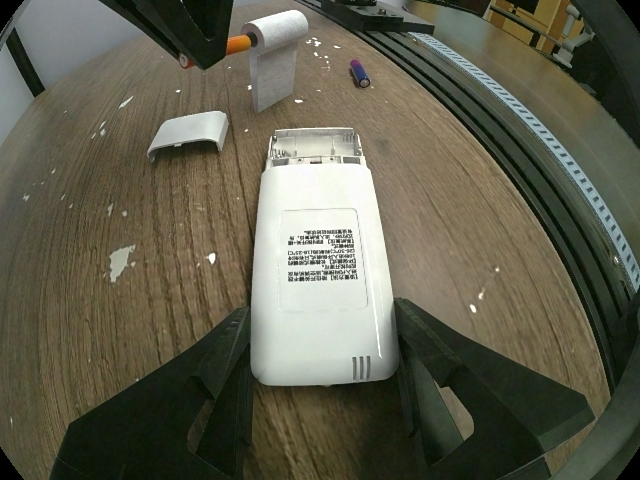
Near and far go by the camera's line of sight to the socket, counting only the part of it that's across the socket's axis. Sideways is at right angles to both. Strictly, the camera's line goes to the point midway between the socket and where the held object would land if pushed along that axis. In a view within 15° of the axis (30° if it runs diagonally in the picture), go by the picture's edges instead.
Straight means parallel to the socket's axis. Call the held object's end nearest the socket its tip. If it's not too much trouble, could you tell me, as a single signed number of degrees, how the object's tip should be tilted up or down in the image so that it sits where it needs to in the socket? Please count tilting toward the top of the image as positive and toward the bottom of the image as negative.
+7°

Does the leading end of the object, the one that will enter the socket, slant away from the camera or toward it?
away

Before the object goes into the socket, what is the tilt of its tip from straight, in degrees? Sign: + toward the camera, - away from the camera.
-10°
